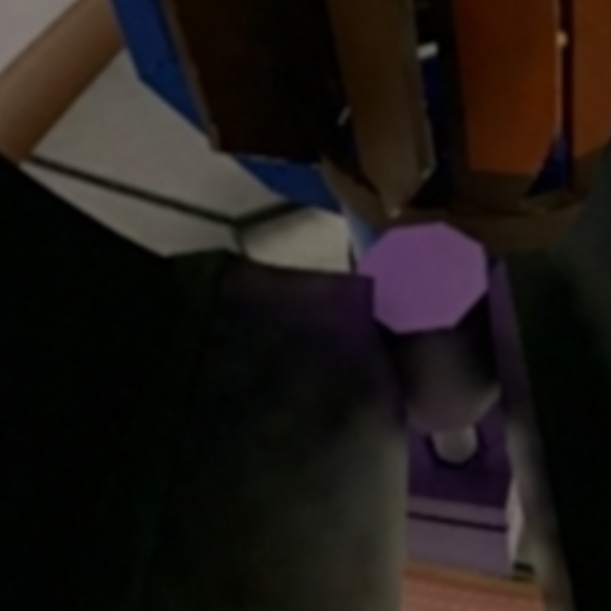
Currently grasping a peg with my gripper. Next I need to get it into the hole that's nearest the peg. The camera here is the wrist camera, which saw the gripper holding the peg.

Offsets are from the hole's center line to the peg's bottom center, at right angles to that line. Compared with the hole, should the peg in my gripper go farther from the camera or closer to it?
It should go farther from the camera.
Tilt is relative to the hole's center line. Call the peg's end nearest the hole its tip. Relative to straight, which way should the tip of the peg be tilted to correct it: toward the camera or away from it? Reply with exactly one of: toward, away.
toward
